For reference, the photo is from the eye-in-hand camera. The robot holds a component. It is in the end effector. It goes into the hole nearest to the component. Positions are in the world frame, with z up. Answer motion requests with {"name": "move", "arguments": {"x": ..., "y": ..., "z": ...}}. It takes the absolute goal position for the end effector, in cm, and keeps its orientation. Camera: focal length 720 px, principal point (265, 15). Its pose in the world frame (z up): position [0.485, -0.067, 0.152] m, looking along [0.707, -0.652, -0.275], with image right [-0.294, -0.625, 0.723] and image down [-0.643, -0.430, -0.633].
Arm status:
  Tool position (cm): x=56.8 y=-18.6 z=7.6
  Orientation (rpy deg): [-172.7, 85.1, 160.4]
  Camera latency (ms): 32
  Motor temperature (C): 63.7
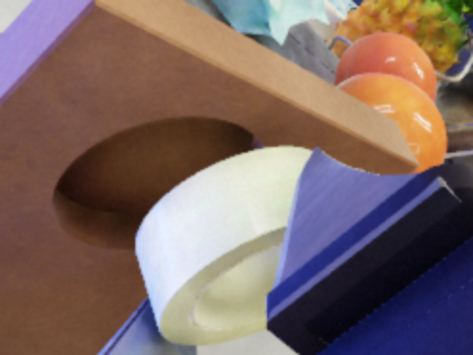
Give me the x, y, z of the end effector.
x=56.8 y=-18.6 z=7.6
